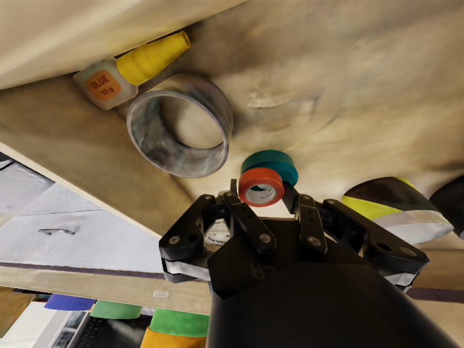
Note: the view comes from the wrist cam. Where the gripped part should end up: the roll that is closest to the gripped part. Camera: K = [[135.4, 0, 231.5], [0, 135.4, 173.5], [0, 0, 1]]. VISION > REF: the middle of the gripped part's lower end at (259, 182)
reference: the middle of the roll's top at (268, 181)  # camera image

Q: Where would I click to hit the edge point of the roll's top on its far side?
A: (269, 197)
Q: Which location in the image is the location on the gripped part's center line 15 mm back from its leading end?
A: (260, 191)
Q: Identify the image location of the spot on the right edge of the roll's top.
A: (298, 179)
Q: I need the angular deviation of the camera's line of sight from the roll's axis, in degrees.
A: 51°
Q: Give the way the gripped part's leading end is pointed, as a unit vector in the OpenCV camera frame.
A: [0.05, -0.67, 0.74]
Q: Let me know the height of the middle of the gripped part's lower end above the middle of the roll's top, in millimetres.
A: 4.3 mm
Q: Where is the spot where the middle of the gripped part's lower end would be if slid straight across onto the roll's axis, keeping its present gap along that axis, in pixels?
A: (268, 184)
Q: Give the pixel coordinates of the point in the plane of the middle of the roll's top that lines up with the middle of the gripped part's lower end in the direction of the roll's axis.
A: (259, 180)
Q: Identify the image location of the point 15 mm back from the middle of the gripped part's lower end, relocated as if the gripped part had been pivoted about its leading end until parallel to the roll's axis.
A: (259, 192)
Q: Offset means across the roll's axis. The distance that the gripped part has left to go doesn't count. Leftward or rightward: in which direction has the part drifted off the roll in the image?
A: Leftward
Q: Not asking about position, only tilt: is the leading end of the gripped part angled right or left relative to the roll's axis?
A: Left
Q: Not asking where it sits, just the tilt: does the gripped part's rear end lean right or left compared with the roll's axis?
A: Right
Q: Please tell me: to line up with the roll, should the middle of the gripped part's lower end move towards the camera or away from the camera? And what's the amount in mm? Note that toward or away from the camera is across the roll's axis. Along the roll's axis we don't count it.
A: Away, 4.8 mm
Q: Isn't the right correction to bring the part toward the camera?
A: No
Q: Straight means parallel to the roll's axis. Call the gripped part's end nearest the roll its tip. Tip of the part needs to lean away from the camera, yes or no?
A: No
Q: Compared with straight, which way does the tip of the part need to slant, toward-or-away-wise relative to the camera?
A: Toward the camera
